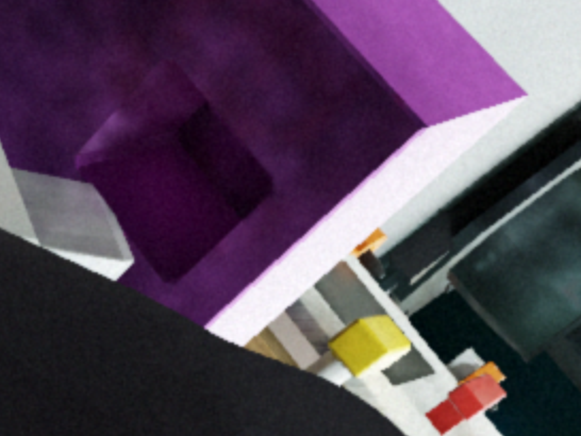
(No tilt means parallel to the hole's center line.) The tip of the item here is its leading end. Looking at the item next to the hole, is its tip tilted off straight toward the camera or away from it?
Its tip is tilted off toward the camera.

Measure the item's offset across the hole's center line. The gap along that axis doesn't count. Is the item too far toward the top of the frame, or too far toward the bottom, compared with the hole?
Too far toward the bottom

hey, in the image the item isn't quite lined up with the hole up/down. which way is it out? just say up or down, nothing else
down

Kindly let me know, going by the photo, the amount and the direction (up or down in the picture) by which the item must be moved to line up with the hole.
Up, 6.6 mm

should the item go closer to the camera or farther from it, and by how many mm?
farther from the camera, 3.1 mm

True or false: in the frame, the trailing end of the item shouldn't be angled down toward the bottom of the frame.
False

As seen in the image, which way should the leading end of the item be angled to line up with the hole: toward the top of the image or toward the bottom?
top

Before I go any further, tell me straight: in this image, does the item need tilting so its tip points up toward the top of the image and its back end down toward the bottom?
Yes
